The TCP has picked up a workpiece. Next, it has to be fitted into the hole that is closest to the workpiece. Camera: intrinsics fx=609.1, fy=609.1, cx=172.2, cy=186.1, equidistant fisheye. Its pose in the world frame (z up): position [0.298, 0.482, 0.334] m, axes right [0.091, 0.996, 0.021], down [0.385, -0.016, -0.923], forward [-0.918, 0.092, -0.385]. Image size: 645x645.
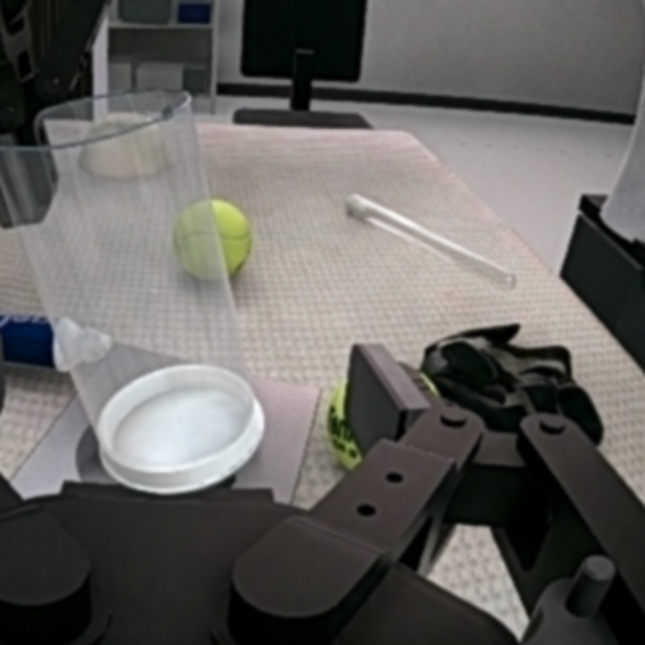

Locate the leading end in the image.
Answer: (181, 434)

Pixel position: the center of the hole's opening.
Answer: (158, 454)

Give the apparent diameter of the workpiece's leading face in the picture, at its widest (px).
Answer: 167

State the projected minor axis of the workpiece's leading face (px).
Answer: 109

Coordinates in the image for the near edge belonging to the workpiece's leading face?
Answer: (179, 495)

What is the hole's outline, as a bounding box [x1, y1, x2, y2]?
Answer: [75, 400, 240, 519]

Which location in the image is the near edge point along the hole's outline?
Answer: (155, 519)

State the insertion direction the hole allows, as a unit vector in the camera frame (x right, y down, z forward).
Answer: [-0.02, 0.92, 0.38]

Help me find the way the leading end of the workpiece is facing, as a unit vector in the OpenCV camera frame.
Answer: [0.22, 0.92, 0.33]

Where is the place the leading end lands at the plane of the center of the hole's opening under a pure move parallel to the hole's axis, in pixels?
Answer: (180, 456)

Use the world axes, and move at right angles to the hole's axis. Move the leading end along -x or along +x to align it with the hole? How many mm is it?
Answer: 2.3 mm -x

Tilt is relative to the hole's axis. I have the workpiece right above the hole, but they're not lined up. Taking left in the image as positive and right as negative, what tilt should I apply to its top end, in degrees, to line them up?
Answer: -14°

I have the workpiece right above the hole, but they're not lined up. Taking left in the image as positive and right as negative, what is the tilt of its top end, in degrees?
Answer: 14°

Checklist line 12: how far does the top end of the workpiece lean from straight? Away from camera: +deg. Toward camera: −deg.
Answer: 3°

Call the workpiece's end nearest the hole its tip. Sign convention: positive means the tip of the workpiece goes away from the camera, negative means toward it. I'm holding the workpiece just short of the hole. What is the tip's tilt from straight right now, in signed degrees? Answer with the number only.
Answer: -3

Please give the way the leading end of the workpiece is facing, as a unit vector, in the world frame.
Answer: [0.07, 0.23, -0.97]

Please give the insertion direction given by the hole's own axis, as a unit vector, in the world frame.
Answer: [0.00, 0.00, -1.00]

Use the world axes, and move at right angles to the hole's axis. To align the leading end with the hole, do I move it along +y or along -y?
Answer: -y

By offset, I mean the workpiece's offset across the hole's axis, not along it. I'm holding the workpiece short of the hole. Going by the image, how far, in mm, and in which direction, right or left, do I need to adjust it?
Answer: 10.5 mm, left

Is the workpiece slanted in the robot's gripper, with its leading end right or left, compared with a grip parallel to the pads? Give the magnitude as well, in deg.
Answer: 1° right
